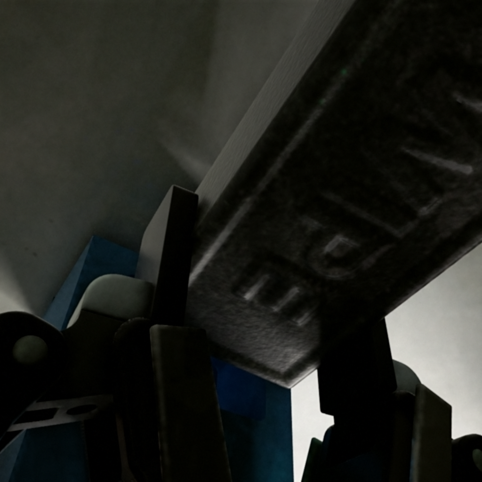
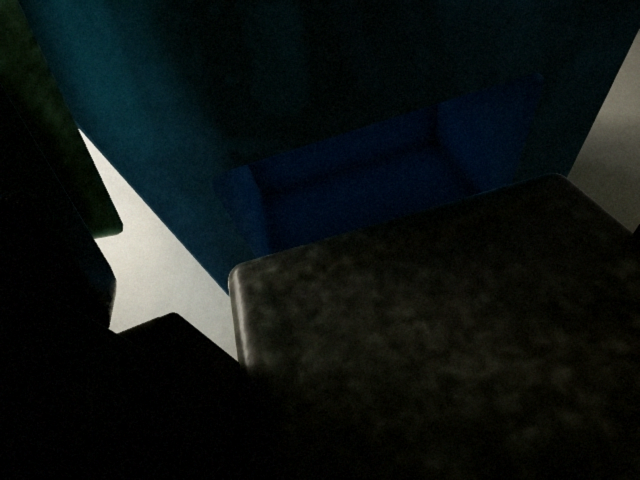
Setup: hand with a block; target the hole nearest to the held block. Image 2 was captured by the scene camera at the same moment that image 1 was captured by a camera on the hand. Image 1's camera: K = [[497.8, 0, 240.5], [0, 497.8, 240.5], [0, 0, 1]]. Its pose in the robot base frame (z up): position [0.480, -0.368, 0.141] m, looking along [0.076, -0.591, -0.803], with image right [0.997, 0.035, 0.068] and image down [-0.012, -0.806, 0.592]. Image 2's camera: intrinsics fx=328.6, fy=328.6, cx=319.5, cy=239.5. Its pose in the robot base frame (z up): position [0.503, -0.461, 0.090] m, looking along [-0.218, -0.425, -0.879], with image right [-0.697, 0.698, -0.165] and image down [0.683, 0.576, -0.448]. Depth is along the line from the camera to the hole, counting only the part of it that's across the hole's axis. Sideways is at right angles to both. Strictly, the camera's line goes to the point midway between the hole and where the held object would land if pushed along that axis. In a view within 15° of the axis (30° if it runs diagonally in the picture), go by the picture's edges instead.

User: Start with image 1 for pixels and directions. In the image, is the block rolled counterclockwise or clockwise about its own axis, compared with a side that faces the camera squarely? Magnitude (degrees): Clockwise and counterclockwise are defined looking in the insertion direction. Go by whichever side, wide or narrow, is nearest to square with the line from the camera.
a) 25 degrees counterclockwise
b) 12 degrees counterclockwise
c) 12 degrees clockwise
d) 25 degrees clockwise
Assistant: a
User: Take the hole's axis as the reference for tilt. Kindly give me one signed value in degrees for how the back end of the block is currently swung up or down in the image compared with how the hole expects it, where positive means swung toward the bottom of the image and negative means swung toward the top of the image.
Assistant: -4°
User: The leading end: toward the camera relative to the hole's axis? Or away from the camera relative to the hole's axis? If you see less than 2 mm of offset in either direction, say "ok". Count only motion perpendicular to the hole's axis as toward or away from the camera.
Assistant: away
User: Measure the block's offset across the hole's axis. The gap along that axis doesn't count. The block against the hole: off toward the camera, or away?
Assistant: away
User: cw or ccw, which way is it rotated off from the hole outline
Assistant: cw
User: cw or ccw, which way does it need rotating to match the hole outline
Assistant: ccw
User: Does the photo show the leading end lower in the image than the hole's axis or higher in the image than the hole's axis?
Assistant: higher
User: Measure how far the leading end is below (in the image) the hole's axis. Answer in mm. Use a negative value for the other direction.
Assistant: -1
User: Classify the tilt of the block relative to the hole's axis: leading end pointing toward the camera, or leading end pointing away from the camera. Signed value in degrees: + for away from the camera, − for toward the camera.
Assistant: 1
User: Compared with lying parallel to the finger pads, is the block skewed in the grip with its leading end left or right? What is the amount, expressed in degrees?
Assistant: left, 1 degree
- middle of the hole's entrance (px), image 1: (195, 346)
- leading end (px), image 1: (222, 317)
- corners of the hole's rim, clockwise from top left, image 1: (127, 272), (266, 328), (265, 423), (101, 370)
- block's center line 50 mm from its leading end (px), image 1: (321, 208)
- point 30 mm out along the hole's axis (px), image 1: (249, 296)
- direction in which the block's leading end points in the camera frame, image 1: [-0.49, 0.61, 0.63]
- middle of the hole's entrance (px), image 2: (382, 203)
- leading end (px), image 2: (392, 271)
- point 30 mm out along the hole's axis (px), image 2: (461, 363)
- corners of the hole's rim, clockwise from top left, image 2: (205, 177), (548, 68), (499, 221), (276, 289)
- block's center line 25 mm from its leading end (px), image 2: (472, 427)
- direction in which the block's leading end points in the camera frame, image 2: [-0.27, -0.73, 0.62]
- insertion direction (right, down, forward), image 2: [-0.21, -0.74, 0.64]
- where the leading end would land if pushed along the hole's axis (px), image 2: (372, 226)
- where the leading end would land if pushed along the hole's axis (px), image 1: (204, 334)
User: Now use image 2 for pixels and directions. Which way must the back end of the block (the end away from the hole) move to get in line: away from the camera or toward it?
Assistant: Toward it
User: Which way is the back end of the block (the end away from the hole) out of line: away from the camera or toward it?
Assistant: Away from the camera
